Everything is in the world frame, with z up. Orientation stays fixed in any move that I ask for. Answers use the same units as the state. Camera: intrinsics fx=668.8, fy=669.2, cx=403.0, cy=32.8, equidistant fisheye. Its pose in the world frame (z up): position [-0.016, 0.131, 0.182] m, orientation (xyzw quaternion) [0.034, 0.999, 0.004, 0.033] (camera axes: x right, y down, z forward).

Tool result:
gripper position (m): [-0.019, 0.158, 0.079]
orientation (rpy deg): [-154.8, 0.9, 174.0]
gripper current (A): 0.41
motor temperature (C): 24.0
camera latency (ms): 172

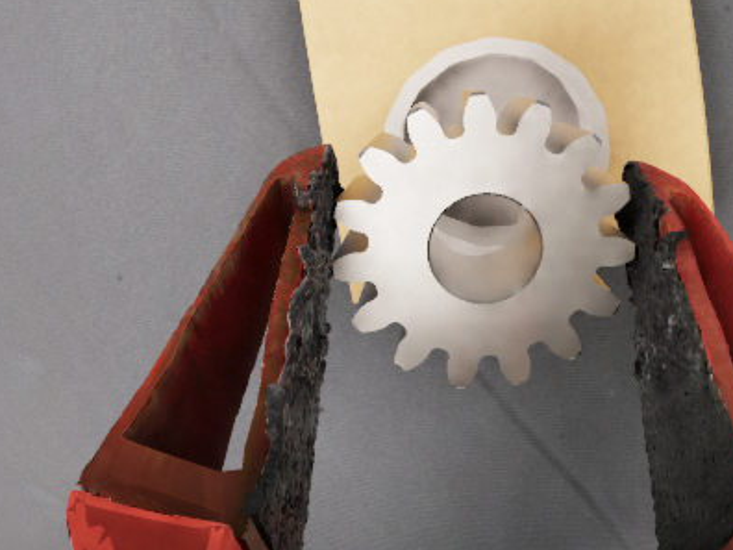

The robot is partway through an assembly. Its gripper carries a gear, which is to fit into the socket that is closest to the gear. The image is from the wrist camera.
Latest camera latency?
172 ms

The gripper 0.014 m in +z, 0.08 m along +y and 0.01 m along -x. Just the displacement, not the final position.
[-0.010, 0.080, 0.014]
